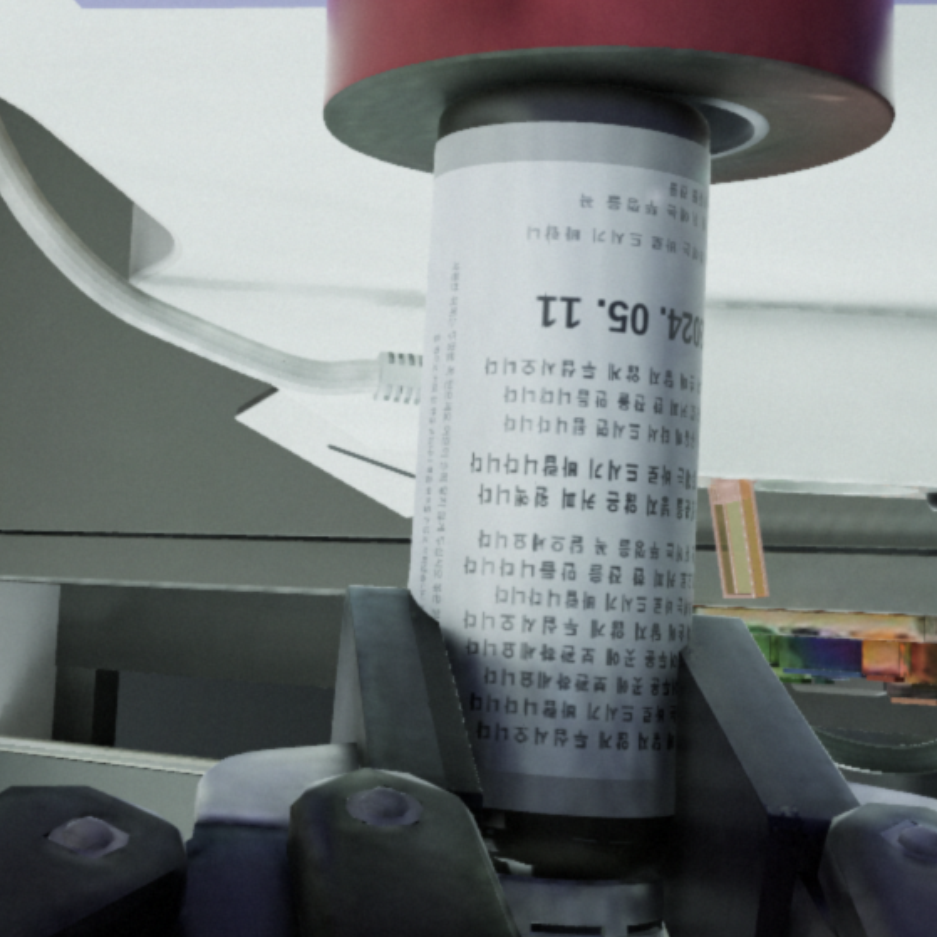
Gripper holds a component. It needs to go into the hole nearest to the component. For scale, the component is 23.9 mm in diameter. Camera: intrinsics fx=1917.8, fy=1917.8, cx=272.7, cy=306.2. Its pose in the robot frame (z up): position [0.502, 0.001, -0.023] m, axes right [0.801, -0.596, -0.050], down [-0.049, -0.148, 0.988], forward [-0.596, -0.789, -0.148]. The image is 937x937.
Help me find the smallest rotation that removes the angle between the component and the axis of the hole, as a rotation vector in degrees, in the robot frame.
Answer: [0, 1, 0]
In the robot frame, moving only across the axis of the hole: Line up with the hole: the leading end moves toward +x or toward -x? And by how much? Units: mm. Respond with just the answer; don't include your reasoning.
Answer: -x, 1.9 mm
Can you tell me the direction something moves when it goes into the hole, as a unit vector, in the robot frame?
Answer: [0.00, 0.00, -1.00]
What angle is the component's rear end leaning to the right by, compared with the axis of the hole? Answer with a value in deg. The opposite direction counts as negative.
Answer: -1
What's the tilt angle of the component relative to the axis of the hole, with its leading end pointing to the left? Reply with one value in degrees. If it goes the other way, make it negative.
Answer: -1
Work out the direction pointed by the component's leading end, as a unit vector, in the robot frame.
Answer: [0.03, 0.00, -1.00]
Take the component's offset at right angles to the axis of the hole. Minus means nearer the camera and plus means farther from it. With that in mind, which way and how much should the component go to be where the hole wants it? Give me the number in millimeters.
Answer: +9.2 mm
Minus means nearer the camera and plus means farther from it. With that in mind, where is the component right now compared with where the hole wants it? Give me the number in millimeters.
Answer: -9.2 mm
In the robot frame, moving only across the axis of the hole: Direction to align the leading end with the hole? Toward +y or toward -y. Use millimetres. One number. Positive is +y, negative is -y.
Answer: -9.4
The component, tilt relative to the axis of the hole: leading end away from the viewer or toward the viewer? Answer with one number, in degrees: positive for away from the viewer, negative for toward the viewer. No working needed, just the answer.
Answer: -1
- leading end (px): x=573, y=111
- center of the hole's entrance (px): x=602, y=131
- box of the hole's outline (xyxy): [457, 93, 751, 163]
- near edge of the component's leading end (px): x=573, y=77
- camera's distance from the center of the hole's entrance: 18.1 cm
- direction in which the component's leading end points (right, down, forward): [0.07, -0.99, 0.13]
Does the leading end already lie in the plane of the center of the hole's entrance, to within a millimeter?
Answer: yes
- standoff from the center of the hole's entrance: 0.5 mm
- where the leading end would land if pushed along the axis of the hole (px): x=573, y=105
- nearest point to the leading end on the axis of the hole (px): x=602, y=137
